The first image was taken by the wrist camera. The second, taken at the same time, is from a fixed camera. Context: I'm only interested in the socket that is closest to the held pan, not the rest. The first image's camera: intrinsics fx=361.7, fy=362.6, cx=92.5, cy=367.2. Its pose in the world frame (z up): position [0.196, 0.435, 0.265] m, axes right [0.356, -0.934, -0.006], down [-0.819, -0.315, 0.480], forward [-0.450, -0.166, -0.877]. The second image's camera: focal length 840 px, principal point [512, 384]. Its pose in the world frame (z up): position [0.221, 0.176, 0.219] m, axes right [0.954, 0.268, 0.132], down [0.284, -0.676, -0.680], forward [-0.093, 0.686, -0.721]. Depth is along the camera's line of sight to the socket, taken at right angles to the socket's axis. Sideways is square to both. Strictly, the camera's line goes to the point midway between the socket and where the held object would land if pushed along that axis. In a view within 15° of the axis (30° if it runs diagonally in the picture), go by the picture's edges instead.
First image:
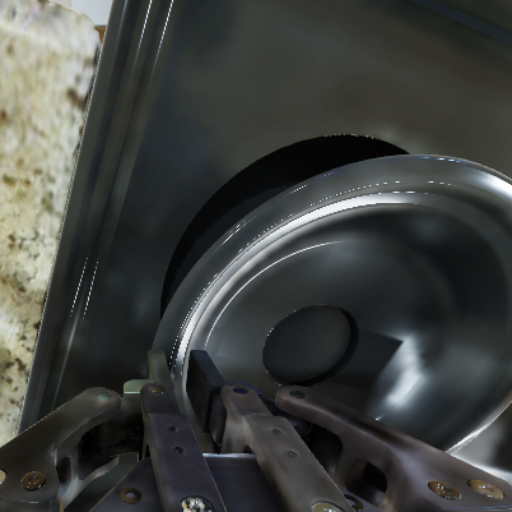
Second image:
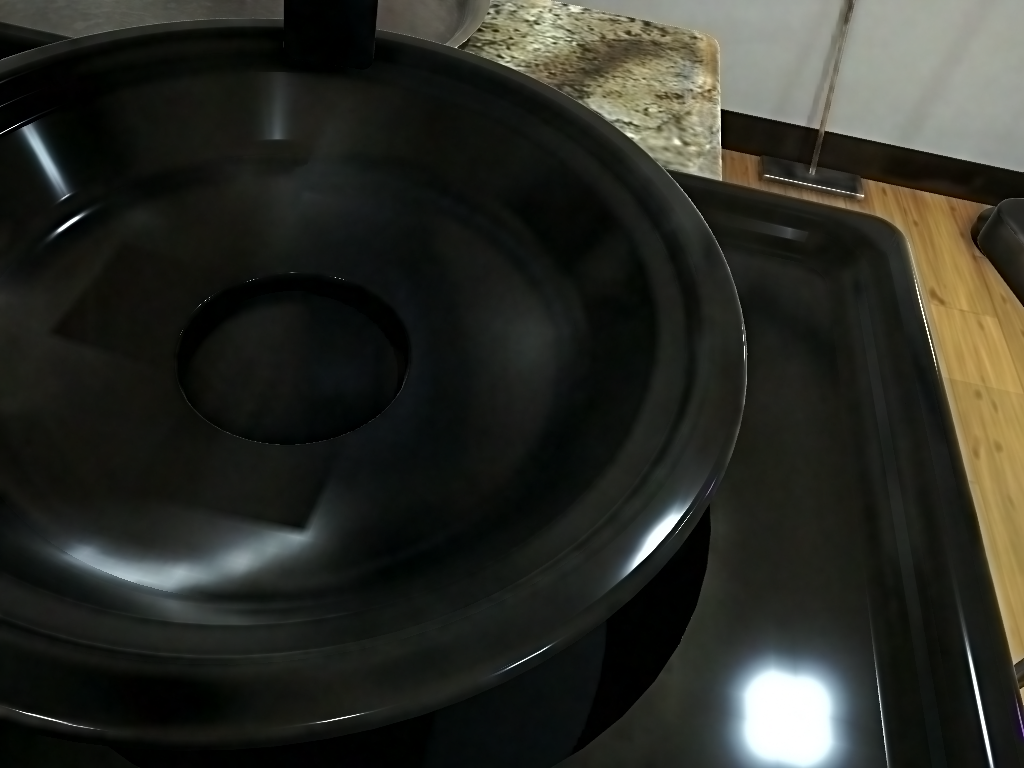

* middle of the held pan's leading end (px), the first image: [304, 344]
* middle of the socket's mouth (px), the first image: [297, 299]
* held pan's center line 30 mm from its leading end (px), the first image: [337, 370]
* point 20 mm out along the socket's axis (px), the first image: [315, 310]
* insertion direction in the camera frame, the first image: [0.01, -0.48, 0.88]
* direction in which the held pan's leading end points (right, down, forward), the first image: [-0.02, -0.47, 0.88]
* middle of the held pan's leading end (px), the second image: [296, 365]
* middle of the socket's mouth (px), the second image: [376, 453]
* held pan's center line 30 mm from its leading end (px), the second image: [290, 261]
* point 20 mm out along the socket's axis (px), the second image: [377, 398]
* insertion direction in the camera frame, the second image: [-0.13, 0.68, 0.72]
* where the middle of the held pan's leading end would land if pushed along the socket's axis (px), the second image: [302, 439]
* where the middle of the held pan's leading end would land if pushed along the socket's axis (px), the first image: [283, 327]
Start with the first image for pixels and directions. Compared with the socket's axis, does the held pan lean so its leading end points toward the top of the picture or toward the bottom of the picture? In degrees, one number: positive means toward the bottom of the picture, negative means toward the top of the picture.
1
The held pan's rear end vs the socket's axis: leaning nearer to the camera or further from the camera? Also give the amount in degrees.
further, 1°
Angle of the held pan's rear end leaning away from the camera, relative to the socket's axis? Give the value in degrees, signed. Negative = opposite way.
1
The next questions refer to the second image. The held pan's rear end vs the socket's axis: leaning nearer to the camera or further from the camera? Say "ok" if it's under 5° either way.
ok
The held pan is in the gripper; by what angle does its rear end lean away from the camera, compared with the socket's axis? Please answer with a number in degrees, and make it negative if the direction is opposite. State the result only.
-1
